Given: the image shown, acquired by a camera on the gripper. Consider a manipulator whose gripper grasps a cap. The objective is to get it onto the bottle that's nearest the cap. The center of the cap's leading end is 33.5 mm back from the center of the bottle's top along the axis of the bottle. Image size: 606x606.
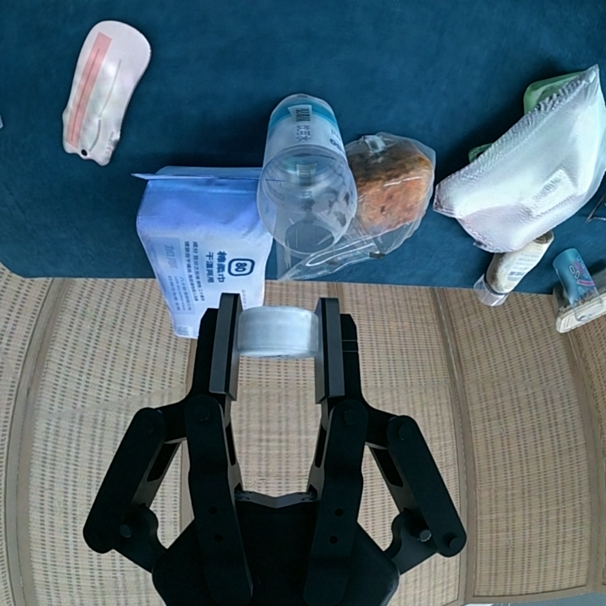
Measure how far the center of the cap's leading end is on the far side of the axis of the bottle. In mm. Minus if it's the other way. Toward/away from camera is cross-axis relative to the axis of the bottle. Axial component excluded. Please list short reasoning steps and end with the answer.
Leading end at (278, 314), bottle at (310, 262)
Gap along the axis ≈ 33.5 mm
Pushed straight on, it lands at (279, 248)
Its miss has a component of 14.0 px closer to the camera
Scale that way ≈ 1.37 px/mm
Offset = 14.0 / 1.37 = 10.2 mm
So: -10.2
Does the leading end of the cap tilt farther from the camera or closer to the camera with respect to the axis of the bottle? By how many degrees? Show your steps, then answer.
Leading end at (278, 314)
10 mm back along its center line: (277, 340)
If it were straight, that would be at (278, 338)
The difference has a component of 2.7 px farther from the camera
At about 1.06 px/mm, that's 2.7 / 1.06 = 2.5 mm
Its back end leans asin(2.5 / 10) = 14° that way, so its leading end points closer to the camera
So: Closer, 14°
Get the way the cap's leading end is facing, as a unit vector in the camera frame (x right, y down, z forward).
[0.01, -0.96, 0.27]
